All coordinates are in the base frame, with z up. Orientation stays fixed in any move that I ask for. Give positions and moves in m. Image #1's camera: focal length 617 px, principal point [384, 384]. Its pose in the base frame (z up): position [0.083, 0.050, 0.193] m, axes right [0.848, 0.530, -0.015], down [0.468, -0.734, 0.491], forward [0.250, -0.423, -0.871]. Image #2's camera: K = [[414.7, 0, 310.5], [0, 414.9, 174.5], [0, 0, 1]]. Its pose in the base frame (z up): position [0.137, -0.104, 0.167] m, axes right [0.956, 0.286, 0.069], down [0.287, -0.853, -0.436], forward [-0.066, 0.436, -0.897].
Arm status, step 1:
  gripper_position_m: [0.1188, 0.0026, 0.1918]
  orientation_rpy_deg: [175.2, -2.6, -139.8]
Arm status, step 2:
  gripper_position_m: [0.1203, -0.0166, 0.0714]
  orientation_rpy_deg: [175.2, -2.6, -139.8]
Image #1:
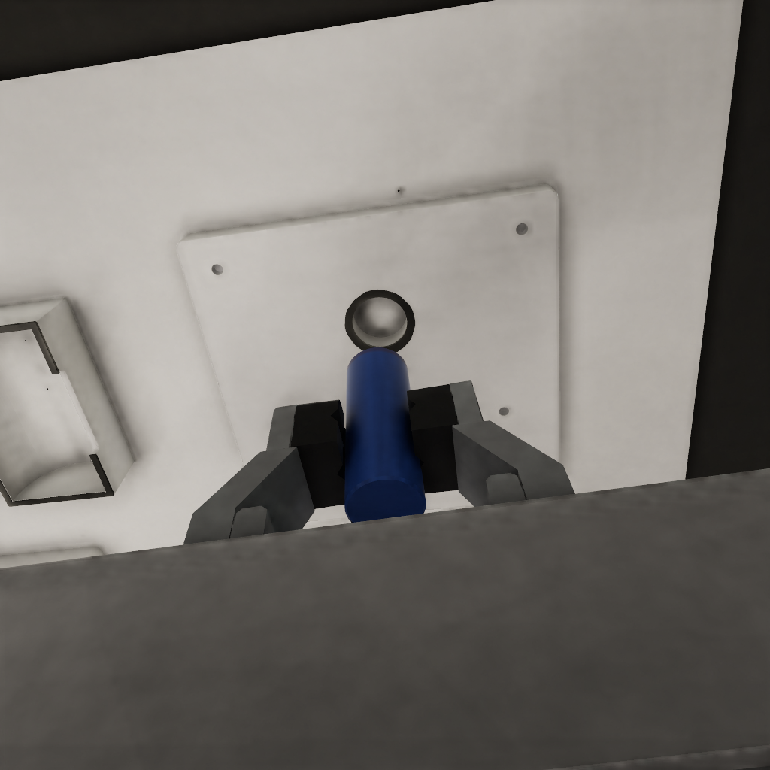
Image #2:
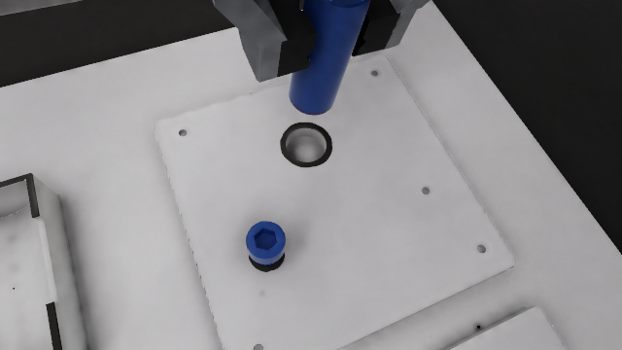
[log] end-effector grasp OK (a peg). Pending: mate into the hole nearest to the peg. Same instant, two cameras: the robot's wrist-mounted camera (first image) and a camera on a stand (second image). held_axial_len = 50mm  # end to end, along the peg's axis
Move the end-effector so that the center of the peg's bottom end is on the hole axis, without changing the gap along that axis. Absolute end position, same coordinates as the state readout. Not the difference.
[0.1203, -0.0168, 0.0714]
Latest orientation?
[175.2, -2.6, -139.8]
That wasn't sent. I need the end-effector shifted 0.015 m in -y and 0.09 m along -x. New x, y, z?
[0.0303, -0.0316, 0.0714]
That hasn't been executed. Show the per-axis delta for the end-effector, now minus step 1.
[0.0015, -0.0192, -0.1204]
